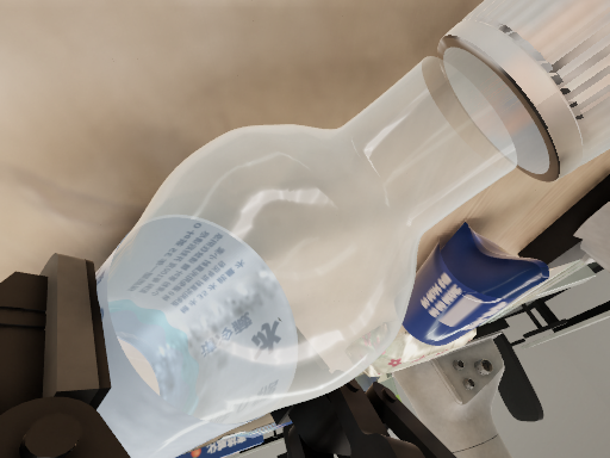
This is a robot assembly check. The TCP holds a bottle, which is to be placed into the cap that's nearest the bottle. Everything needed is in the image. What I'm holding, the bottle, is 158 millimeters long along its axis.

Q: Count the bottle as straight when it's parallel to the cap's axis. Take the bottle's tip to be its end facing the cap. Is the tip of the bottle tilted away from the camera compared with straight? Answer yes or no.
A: yes
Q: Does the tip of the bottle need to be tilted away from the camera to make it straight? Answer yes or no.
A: no
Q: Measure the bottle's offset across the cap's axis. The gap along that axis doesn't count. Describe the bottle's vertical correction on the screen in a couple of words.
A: Move it down
